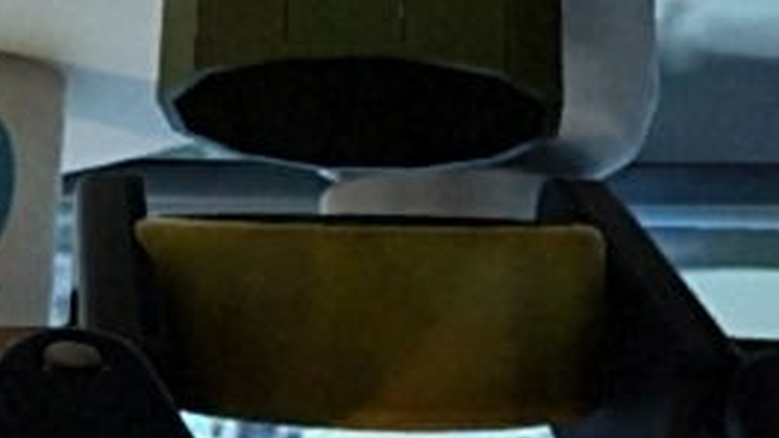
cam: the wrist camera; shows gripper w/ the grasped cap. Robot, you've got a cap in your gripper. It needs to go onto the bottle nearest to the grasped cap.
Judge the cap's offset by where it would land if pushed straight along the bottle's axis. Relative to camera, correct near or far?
Near
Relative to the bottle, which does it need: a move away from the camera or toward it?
toward
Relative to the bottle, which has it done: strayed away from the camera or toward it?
away
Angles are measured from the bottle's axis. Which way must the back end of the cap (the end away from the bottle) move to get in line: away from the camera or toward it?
Toward it
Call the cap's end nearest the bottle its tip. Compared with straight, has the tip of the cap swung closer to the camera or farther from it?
closer
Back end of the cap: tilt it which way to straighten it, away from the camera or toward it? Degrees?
Toward the camera, 16°
